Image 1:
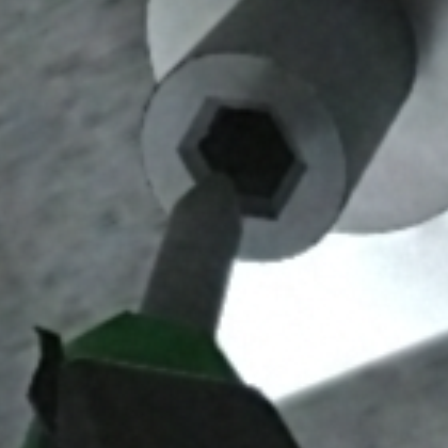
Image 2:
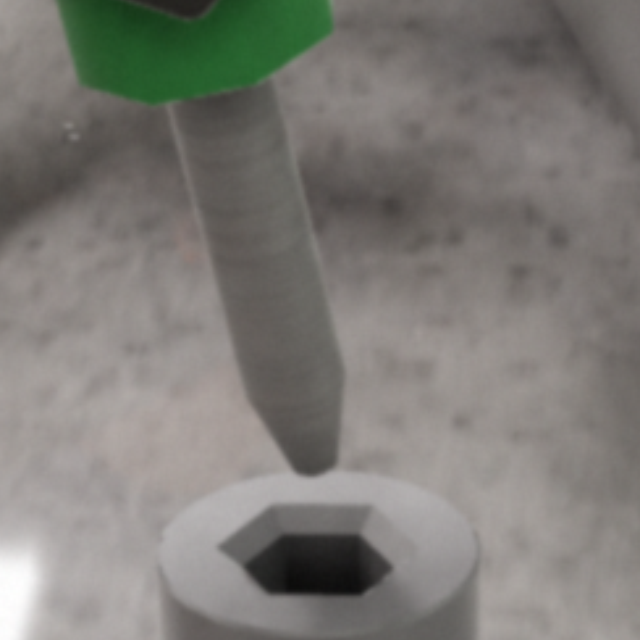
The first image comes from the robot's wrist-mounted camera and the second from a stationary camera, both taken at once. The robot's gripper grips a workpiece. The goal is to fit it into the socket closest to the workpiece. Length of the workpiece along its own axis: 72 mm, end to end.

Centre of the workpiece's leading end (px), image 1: [217, 184]
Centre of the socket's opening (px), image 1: [241, 158]
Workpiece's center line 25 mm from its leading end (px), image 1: [170, 349]
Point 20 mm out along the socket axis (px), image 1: [175, 245]
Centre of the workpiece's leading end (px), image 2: [316, 466]
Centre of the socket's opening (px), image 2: [317, 548]
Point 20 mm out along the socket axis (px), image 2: [311, 280]
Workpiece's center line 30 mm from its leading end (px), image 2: [214, 67]
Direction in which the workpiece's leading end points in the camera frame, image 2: [0.24, 0.78, 0.57]
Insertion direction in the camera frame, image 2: [0.04, 0.83, 0.55]
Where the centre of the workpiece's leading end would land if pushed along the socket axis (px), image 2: [318, 543]
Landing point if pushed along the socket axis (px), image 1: [235, 160]
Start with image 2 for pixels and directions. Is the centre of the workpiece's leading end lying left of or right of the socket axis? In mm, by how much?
Right, 0.1 mm
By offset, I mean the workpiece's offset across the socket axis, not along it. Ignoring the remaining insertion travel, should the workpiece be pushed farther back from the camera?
No.
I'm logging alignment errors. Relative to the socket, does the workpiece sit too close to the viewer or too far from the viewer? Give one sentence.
It sits too far from the viewer.
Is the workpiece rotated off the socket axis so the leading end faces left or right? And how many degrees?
Right, 11°
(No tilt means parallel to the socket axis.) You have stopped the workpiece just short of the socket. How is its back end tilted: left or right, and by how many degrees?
Left, 11°
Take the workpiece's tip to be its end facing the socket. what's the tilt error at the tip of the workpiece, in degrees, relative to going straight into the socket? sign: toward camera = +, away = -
-3°
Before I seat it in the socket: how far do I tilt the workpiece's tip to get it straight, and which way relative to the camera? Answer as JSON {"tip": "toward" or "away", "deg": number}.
{"tip": "toward", "deg": 3}
